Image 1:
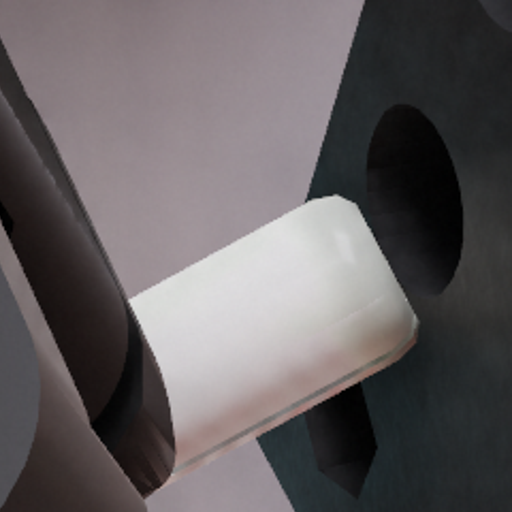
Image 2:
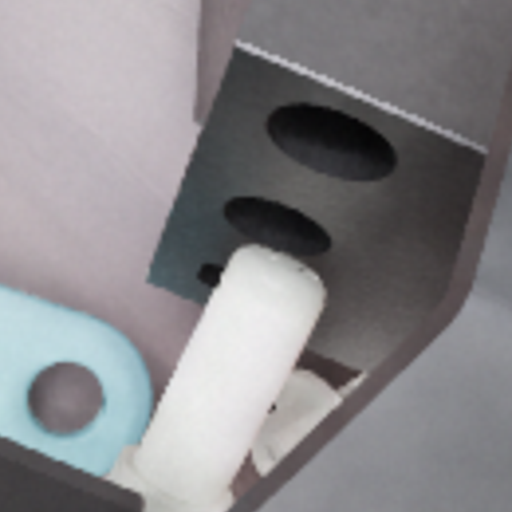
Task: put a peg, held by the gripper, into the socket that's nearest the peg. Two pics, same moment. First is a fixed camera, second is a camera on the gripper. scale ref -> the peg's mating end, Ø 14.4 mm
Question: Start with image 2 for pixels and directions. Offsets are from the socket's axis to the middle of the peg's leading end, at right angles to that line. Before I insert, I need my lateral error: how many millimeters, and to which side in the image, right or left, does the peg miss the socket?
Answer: 3 mm, right
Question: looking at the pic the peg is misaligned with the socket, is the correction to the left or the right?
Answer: to the left
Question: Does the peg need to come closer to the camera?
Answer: Yes.
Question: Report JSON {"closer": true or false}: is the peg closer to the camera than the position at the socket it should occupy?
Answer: {"closer": false}
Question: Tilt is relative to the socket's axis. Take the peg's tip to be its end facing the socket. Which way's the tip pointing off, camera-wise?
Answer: Toward the camera.
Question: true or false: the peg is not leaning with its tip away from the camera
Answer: true
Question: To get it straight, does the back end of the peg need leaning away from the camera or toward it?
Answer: Toward the camera
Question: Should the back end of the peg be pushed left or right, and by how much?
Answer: Right, 5°
